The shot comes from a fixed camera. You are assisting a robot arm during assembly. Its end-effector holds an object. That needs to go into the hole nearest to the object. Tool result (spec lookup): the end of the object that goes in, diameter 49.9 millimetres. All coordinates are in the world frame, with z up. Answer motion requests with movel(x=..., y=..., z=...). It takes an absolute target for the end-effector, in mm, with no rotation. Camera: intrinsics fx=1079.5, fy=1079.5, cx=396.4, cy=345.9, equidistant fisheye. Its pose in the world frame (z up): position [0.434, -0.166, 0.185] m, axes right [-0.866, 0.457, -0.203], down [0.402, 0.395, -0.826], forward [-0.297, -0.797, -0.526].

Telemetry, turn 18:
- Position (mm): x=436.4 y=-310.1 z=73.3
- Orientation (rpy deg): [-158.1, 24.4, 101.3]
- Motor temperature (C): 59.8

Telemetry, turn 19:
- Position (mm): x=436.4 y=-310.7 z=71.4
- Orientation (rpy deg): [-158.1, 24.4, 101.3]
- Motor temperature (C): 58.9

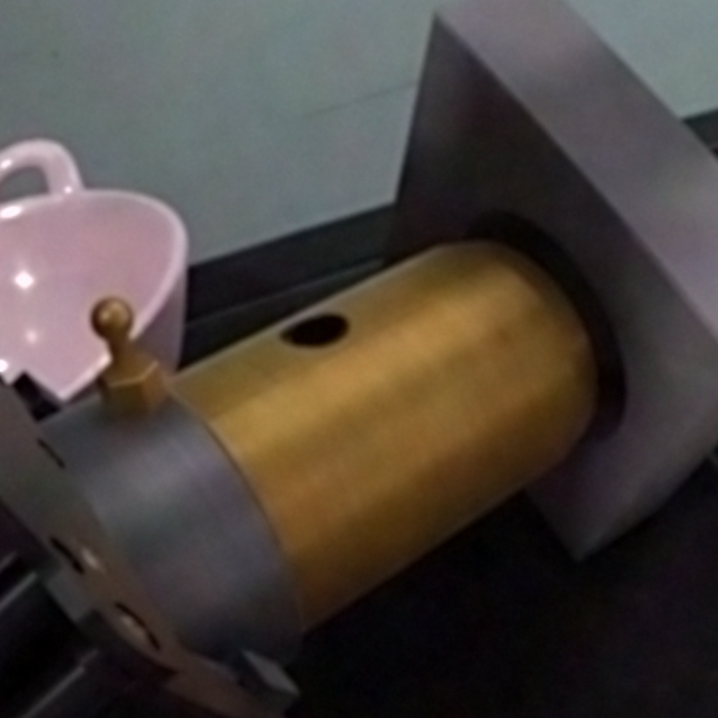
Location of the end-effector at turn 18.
x=436.4 y=-310.1 z=73.3
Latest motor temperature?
58.9 C
